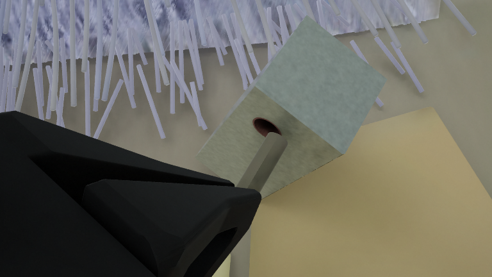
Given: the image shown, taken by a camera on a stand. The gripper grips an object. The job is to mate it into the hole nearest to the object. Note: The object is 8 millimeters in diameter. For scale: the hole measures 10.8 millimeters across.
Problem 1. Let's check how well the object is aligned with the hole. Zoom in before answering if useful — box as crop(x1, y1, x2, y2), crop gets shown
crop(230, 80, 340, 190)
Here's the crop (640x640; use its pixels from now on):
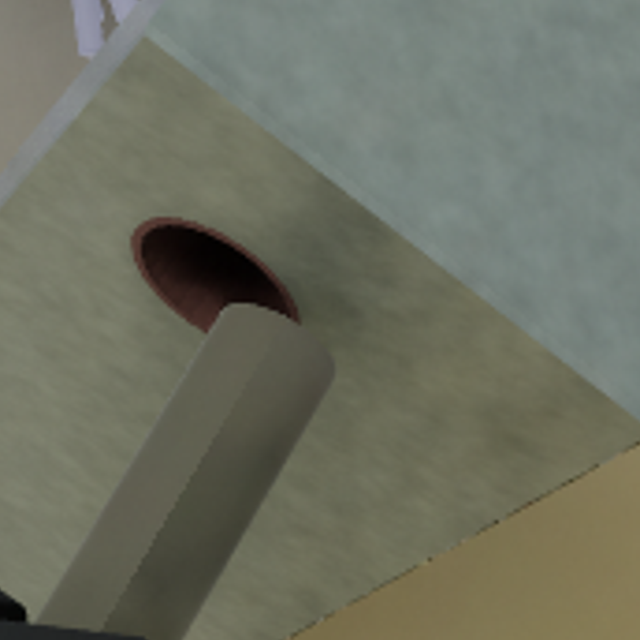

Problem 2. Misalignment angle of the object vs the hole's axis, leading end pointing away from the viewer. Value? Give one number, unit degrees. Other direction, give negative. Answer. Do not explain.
-6

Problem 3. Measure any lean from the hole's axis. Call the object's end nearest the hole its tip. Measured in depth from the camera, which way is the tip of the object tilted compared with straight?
Toward the camera

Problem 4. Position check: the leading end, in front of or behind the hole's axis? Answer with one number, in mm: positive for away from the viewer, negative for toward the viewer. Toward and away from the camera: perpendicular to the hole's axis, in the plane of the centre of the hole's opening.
-5

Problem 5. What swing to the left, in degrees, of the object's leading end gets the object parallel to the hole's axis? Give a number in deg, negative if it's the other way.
-3
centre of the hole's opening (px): (214, 285)
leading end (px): (281, 339)
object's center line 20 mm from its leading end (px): (118, 615)
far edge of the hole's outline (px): (193, 319)
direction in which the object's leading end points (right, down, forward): [0.50, -0.80, 0.34]
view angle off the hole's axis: 62°
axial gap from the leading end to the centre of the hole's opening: 3 mm
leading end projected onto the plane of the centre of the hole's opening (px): (305, 302)
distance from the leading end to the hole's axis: 7 mm
